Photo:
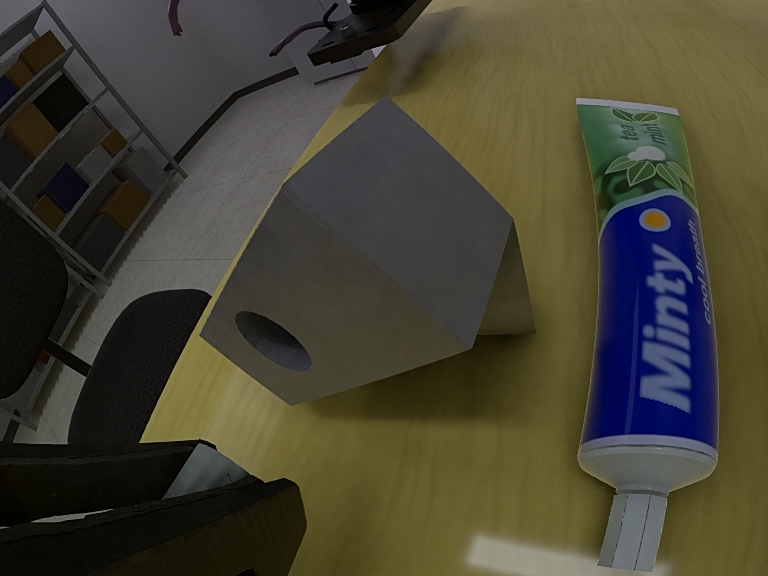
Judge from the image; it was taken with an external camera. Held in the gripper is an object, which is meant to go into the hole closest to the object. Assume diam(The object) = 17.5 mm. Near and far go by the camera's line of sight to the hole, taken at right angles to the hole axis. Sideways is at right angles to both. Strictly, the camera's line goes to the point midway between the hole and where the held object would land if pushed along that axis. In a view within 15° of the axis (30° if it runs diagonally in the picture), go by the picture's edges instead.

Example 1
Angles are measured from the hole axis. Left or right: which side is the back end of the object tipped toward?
Left
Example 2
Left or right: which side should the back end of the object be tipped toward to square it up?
Right
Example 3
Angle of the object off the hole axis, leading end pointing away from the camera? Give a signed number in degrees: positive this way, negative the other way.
5
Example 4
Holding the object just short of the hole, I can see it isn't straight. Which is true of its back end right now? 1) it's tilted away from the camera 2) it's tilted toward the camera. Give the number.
2
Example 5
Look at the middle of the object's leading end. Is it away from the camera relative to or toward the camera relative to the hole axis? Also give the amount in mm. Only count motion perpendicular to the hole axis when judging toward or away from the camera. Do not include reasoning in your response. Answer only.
Toward, 9.3 mm
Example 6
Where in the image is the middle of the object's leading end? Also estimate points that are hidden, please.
(238, 472)
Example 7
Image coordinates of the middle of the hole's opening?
(272, 343)
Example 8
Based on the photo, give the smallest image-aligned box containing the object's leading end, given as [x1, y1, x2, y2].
[199, 441, 278, 500]
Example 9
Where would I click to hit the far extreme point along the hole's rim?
(265, 356)
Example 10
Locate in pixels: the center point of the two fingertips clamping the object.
(243, 485)
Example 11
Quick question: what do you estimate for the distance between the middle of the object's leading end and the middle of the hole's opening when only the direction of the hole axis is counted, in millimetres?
28.9 mm
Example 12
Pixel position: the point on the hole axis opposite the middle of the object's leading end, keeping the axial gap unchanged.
(199, 450)
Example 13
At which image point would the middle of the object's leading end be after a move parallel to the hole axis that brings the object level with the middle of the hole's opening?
(313, 351)
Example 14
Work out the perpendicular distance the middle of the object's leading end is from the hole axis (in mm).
12.5 mm
